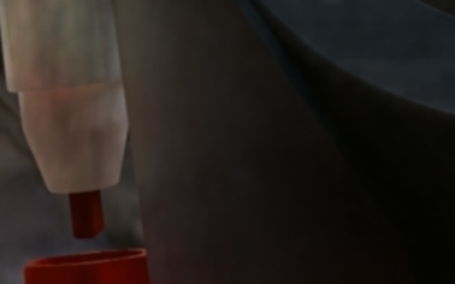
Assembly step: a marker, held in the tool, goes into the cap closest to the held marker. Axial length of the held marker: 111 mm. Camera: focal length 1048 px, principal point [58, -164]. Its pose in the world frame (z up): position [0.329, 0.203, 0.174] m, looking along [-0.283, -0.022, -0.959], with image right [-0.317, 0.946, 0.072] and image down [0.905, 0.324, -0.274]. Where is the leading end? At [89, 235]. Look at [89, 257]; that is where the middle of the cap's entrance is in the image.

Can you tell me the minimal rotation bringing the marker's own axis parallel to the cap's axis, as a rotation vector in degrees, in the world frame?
[3, -7, -2]
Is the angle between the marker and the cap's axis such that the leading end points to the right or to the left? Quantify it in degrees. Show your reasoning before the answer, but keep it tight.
Leading end at [89, 235]
20 mm back along its center line: [70, 75]
If it were straight, that would be at [74, 75]
The difference has a component of 3.5 px to the left
At about 7.57 px/mm, that's 3.5 / 7.57 = 0.5 mm
Its tail end leans asin(0.5 / 20) = 1° that way, so its leading end points to the right
=> Right, 1°
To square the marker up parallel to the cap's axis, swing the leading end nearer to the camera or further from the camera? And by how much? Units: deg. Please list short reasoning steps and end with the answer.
Leading end at [89, 235]
20 mm back along its center line: [70, 75]
If it were straight, that would be at [74, 75]
The difference has a component of 1.5 px nearer to the camera
At about 0.61 px/mm, that's 1.5 / 0.61 = 2.5 mm
Its tail end leans asin(2.5 / 20) = 7° that way, so its leading end points further from the camera
=> Nearer, 7°
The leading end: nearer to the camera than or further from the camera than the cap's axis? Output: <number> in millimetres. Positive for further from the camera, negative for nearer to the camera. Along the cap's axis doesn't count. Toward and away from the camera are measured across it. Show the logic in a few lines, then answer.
Leading end at [89, 235], cap at [89, 257]
Gap along the axis ≈ 2.8 mm
Pushed straight in, it lands at [92, 258]
Its miss has a component of 1.1 px nearer to the camera
Scale that way ≈ 0.68 px/mm
Offset = 1.1 / 0.68 = 1.6 mm
=> -1.6
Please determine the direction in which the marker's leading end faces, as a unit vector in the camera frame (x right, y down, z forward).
[0.12, 0.98, -0.17]
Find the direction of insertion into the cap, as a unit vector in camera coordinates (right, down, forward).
[0.10, 0.95, -0.30]
